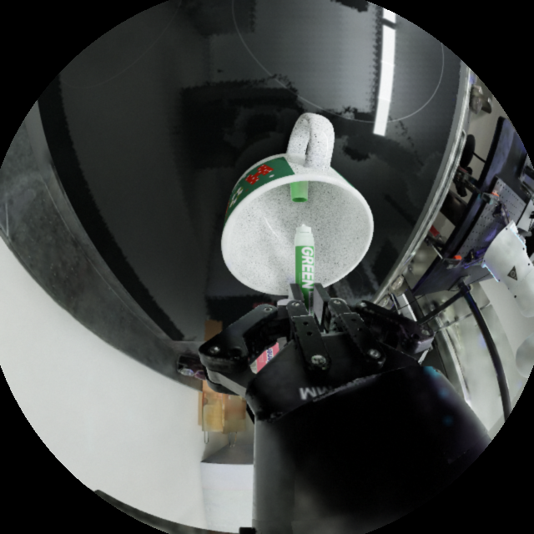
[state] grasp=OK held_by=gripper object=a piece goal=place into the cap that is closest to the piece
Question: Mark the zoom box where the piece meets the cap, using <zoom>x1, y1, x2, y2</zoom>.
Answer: <zoom>220, 150, 340, 270</zoom>
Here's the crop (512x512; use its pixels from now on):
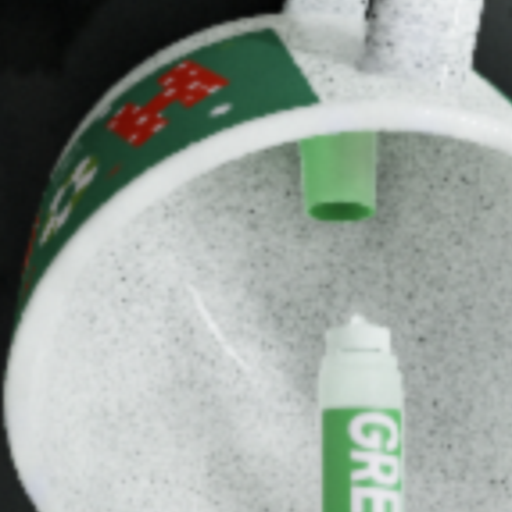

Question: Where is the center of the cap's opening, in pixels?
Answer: [339, 211]

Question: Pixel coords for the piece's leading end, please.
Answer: [357, 315]

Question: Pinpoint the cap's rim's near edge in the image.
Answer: [339, 201]

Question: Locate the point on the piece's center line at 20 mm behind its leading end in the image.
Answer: [360, 407]

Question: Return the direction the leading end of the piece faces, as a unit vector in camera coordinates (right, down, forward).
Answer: [0.00, -1.00, 0.02]

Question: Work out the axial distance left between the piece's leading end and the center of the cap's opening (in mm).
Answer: 25

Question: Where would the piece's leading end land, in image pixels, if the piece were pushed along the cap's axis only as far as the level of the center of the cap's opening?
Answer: [355, 205]

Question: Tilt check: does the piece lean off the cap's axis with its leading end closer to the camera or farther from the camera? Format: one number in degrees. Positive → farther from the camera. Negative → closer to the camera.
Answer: 2

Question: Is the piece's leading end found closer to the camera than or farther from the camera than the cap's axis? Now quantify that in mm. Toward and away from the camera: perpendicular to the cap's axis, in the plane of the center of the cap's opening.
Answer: Hard to tell from this view: probably between 12 mm closer and 1 mm closer. I'd look again from closer, or from another side.

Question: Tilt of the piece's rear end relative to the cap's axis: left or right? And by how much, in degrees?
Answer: 1° right
